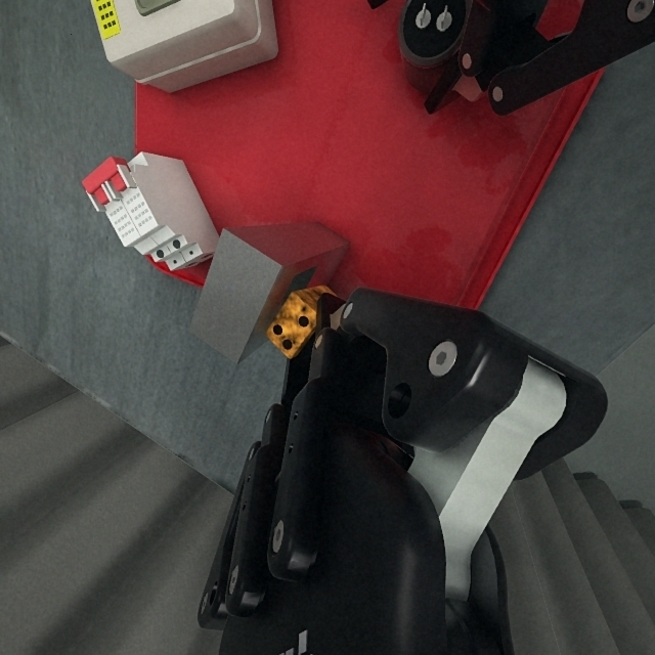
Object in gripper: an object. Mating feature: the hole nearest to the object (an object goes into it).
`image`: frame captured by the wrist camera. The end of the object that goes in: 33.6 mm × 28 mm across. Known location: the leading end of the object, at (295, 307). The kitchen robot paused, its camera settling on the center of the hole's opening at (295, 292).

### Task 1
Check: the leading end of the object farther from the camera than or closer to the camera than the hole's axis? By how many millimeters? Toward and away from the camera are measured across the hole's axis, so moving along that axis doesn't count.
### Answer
Hard to tell from this view: somewhere between 11.0 mm closer and 0.0 mm. A closer look or another angle would help.

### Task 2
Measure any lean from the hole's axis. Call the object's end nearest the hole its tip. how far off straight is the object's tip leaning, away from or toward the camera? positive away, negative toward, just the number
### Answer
+7.1°

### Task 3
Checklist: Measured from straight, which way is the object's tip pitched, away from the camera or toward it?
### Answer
The tip is pitched 7.1° away from the camera.

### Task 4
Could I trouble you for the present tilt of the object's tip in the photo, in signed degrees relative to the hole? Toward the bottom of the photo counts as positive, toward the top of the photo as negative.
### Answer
-9.8°

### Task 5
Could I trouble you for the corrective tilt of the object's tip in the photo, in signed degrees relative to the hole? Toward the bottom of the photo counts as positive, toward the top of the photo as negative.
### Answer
+9.8°

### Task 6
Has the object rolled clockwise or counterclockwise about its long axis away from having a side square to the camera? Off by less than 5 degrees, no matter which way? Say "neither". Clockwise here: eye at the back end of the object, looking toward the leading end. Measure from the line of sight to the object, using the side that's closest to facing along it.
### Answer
Counterclockwise
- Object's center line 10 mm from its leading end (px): (309, 320)
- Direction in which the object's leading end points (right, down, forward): [-0.71, -0.67, 0.20]
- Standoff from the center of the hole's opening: 5.7 mm
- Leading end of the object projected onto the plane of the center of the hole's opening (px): (286, 301)
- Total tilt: 12.1 degrees
